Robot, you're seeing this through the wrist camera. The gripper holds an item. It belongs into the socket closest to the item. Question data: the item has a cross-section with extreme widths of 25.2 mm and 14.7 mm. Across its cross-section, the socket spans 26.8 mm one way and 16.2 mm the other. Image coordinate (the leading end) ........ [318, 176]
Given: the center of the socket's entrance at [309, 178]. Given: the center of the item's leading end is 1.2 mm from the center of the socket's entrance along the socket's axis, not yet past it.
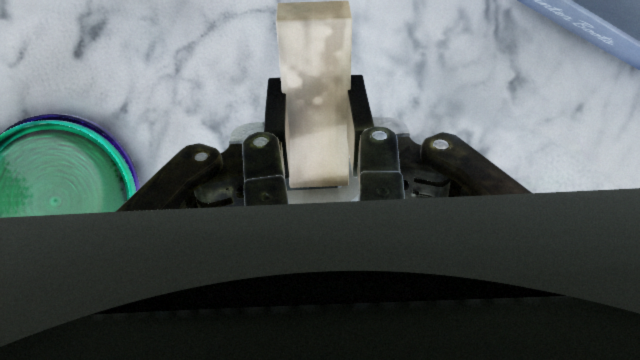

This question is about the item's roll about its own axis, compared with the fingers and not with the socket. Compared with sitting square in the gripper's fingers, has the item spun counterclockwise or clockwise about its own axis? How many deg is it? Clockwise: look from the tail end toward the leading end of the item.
1° clockwise
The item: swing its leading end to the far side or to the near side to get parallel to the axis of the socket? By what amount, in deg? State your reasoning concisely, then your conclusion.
If it were straight, the item would be seen about 54° from end-on
It's seen about 48° from end-on
Its tail end leans 54 - 48 = 6° to the near side, so its leading end points to the far side
So: 6° to the near side
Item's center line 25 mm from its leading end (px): [317, 129]
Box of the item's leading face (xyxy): [289, 164, 348, 188]
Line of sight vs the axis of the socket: 53°
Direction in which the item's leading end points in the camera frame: [0.02, 0.74, 0.67]
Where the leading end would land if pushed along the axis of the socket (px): [318, 178]
